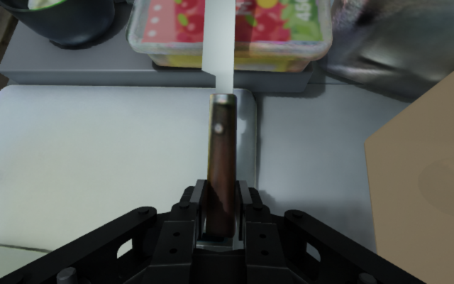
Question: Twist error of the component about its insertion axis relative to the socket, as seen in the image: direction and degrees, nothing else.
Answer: clockwise 8°
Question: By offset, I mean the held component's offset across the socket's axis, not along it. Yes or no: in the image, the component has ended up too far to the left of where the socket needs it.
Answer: No
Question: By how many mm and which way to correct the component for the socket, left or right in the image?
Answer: 8 mm left
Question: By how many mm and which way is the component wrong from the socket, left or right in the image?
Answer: 8 mm right
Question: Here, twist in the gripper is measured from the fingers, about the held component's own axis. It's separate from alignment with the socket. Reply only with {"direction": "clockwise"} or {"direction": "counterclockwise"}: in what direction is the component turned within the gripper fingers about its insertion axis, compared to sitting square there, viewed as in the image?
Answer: {"direction": "clockwise"}
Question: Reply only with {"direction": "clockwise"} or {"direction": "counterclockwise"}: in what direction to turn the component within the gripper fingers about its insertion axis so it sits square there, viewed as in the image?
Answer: {"direction": "counterclockwise"}
